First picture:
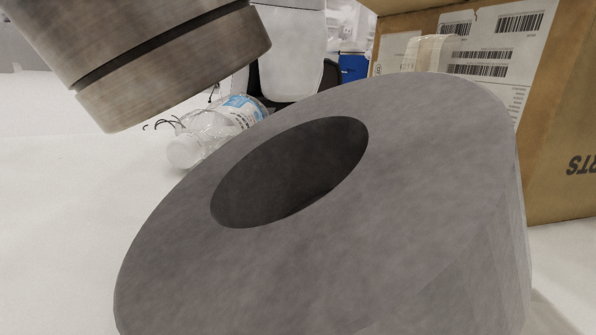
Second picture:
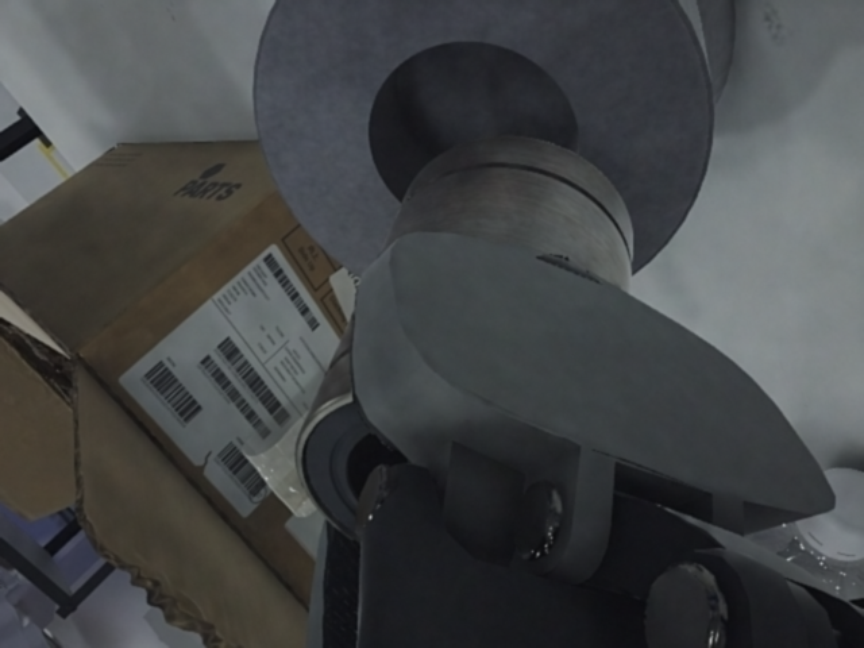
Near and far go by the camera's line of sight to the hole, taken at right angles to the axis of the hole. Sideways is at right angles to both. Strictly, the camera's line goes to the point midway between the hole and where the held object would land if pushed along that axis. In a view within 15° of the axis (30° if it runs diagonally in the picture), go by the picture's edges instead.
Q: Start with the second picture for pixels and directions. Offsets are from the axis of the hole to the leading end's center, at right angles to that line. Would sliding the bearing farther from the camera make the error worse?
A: Yes

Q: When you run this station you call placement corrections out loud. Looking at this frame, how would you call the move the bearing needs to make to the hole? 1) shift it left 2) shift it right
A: 1
